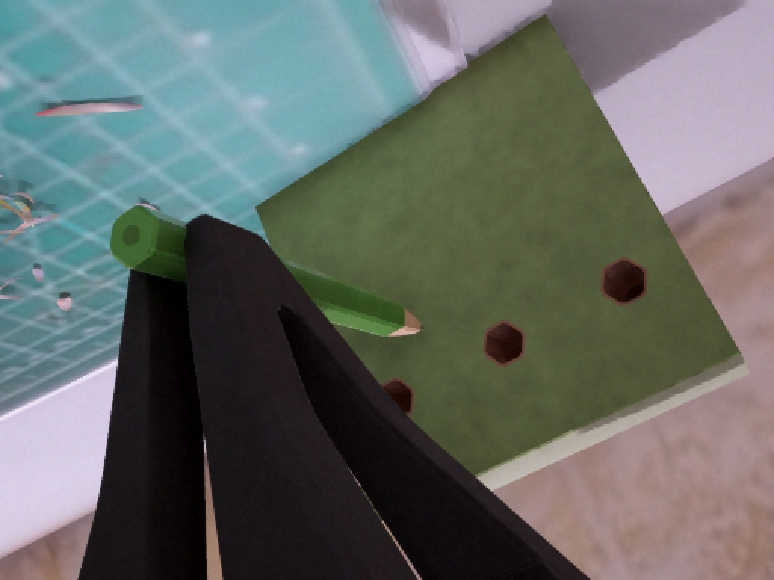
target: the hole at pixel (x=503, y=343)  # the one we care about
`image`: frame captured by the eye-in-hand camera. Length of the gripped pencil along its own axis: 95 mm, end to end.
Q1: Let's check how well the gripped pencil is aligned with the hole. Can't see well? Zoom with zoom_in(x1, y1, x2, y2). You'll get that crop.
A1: zoom_in(330, 220, 630, 520)
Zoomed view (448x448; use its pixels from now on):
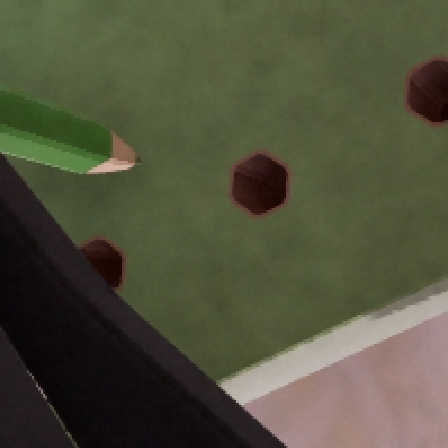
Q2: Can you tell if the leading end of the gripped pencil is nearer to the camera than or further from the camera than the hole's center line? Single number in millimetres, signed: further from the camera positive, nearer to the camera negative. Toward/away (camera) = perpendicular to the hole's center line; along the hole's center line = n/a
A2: +16.6
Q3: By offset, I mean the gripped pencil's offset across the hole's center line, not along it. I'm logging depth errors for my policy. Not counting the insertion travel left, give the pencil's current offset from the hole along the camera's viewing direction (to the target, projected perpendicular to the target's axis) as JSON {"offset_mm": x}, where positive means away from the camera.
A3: {"offset_mm": 16.6}
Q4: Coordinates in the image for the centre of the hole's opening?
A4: (259, 184)
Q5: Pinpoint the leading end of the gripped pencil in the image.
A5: (140, 162)
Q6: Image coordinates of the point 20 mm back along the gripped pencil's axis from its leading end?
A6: (85, 144)
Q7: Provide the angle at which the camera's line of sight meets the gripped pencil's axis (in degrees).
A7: 23°
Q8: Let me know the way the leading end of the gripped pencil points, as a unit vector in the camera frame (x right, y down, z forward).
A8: [0.42, 0.16, 0.89]
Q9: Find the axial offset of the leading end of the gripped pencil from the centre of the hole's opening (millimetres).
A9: 6.9 mm
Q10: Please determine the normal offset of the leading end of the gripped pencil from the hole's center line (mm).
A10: 16.8 mm
